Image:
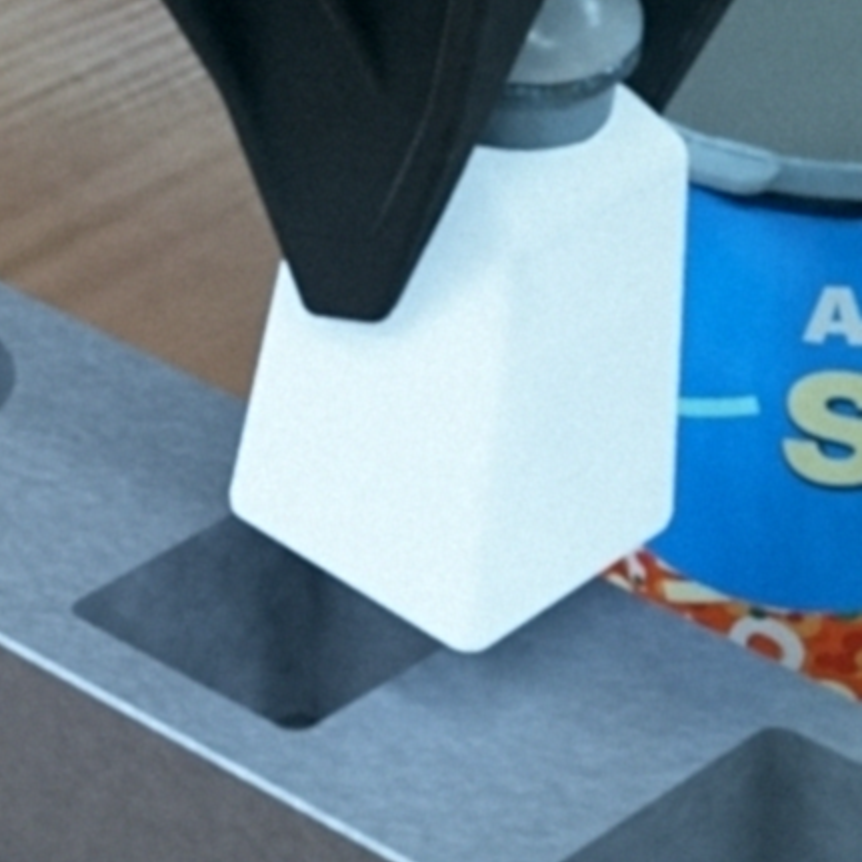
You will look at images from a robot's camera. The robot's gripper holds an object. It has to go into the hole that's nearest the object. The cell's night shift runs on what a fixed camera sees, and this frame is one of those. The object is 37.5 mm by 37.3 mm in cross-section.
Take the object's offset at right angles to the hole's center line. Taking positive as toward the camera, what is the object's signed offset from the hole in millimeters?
+7 mm

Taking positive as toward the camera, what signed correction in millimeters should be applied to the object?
-7 mm

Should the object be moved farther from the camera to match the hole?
Yes

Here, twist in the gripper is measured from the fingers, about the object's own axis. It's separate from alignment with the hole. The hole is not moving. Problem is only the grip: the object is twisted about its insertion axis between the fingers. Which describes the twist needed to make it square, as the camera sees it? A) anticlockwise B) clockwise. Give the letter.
B

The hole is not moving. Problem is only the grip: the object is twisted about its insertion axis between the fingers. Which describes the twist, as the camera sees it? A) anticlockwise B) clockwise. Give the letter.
A

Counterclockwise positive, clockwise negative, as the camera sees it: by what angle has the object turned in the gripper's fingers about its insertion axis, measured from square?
3.0°

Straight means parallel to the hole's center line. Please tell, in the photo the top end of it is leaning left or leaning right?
right

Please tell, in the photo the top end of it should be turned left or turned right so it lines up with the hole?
left

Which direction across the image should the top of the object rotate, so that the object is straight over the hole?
Left

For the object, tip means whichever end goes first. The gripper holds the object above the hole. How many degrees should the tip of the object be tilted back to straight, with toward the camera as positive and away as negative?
+4.9°

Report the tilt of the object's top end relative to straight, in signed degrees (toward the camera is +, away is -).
+4.9°

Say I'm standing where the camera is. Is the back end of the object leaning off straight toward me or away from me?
Toward

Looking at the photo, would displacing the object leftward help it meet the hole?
Yes

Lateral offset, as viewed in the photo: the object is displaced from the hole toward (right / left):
Right

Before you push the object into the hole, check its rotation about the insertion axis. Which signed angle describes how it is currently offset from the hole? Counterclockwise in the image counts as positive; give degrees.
+2.6°
